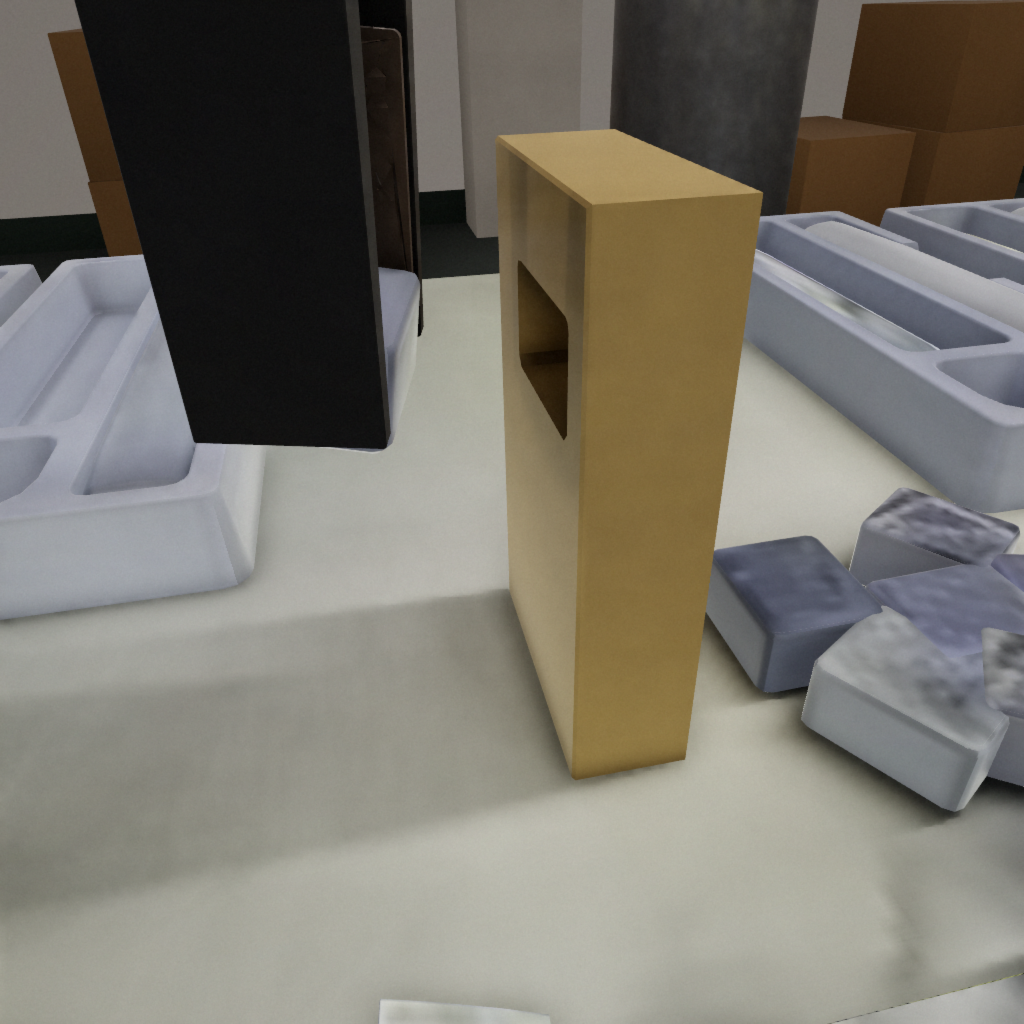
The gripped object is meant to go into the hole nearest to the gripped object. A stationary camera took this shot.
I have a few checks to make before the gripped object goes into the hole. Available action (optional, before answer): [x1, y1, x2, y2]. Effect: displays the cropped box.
[280, 160, 660, 540]
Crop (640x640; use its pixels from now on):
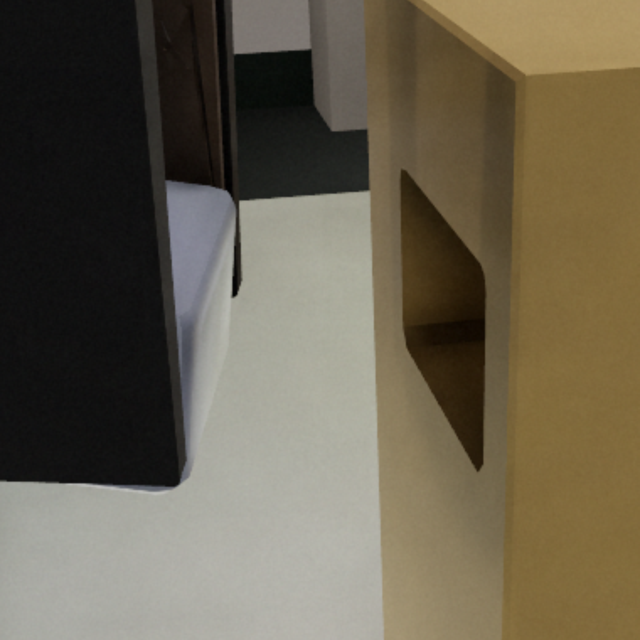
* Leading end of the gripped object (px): [214, 335]
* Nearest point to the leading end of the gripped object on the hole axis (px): [211, 334]
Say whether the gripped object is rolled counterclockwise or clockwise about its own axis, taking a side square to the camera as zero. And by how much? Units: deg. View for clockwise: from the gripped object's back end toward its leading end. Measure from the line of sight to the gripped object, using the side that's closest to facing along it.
Clockwise, 25 deg
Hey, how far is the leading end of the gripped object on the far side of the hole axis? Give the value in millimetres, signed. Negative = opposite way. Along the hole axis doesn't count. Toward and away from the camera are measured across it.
-4
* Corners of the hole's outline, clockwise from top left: [399, 162], [486, 271], [483, 482], [403, 342]
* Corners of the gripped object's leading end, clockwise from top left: [240, 186], [230, 348], [185, 503], [192, 317]
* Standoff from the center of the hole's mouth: 22 mm
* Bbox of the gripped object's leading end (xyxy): [185, 186, 240, 503]
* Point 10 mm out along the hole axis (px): [336, 321]
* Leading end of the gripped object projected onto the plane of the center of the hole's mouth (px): [448, 312]
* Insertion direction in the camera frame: [0.98, -0.13, 0.16]
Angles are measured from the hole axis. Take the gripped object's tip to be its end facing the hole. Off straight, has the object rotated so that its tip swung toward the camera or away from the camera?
Toward the camera
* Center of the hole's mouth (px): [438, 311]
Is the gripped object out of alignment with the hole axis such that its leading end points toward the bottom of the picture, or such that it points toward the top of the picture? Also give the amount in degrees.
Down, 13 deg
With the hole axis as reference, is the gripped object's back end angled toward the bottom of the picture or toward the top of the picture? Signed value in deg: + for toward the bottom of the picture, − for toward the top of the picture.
-13
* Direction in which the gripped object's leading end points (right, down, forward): [0.99, 0.12, 0.05]
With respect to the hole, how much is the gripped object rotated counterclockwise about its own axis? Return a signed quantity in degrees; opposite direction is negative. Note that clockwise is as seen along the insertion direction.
-3
